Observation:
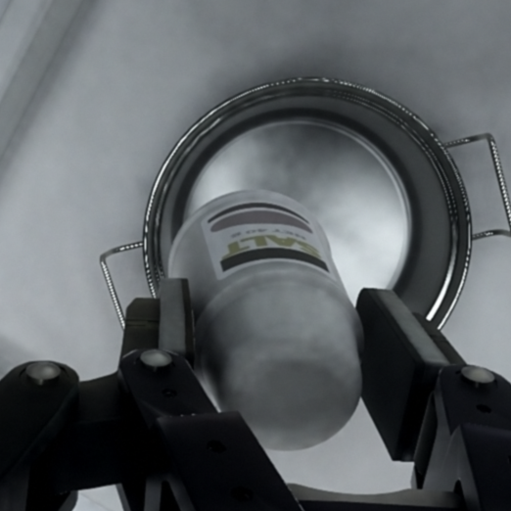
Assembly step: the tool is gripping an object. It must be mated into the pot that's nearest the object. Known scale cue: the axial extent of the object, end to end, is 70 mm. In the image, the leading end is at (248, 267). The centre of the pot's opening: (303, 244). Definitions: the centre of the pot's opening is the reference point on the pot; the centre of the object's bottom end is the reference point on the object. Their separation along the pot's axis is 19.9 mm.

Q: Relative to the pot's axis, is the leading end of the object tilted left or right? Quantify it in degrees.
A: left, 6°

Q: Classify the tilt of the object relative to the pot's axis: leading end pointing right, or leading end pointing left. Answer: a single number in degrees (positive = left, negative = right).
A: 6

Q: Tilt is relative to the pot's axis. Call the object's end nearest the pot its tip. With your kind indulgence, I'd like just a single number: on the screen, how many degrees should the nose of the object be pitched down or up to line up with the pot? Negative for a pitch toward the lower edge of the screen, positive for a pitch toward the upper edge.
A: -13°

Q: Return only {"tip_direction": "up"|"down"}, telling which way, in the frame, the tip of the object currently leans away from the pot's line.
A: {"tip_direction": "up"}

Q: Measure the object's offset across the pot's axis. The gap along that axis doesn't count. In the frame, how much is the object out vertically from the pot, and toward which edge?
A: 5 mm, toward the bottom edge

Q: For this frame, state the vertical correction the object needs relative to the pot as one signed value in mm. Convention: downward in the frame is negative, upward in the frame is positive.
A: +5 mm

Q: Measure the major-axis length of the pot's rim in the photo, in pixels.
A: 321 px

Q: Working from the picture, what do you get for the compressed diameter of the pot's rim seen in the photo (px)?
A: 310 px

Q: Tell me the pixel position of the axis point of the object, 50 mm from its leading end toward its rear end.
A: (276, 351)

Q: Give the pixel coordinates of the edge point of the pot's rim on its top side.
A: (309, 81)

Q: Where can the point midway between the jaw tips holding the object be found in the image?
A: (268, 320)

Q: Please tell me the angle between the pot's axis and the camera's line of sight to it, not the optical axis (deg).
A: 8°

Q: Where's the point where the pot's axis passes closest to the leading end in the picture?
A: (310, 252)

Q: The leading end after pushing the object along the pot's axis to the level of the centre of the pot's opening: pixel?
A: (247, 258)
